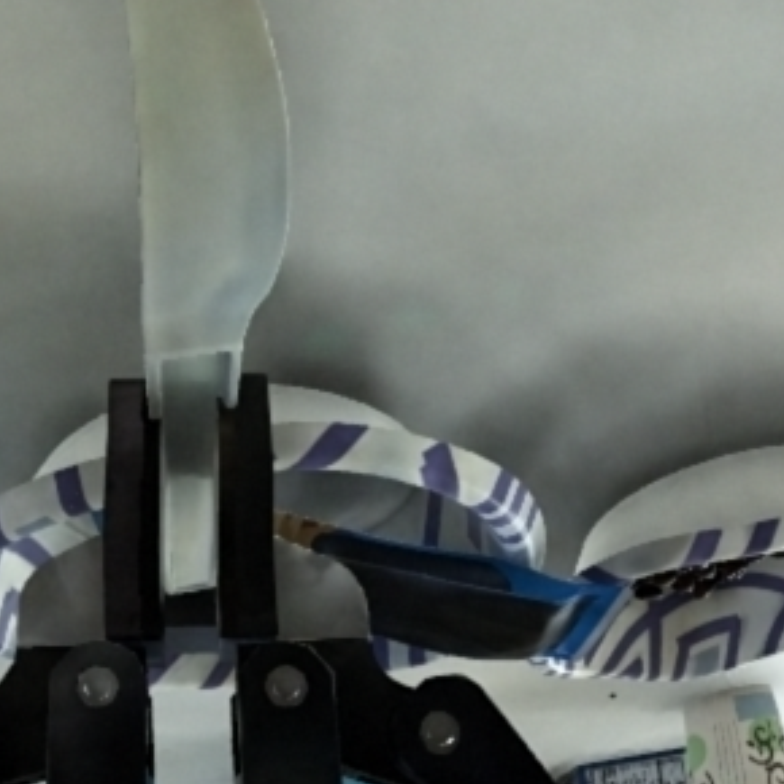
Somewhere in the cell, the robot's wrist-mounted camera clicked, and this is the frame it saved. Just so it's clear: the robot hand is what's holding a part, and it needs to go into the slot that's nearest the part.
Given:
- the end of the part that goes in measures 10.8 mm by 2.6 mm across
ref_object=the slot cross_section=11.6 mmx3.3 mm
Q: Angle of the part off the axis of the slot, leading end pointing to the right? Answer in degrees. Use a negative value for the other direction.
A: -1

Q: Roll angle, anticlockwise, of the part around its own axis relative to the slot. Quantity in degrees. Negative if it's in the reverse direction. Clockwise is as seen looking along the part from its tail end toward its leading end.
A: +9

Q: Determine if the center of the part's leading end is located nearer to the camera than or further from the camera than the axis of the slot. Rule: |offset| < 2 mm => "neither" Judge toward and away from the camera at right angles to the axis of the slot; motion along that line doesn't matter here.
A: neither

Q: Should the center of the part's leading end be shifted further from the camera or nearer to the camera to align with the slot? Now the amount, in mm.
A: 1.6 mm further

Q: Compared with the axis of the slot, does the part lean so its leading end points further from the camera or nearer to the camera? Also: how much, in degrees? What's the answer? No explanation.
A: 2 degrees nearer

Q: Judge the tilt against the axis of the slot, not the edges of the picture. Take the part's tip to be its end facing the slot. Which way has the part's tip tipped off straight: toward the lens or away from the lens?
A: Toward the lens, by 2°.

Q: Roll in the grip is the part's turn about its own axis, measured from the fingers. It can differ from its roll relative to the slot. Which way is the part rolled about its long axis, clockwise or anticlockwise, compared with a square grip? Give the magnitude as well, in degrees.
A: 9 degrees anticlockwise
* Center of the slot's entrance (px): [190, 589]
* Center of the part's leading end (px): [191, 586]
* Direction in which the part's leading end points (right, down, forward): [-0.01, 0.46, 0.89]
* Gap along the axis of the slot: 5.9 mm
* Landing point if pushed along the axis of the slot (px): [191, 597]
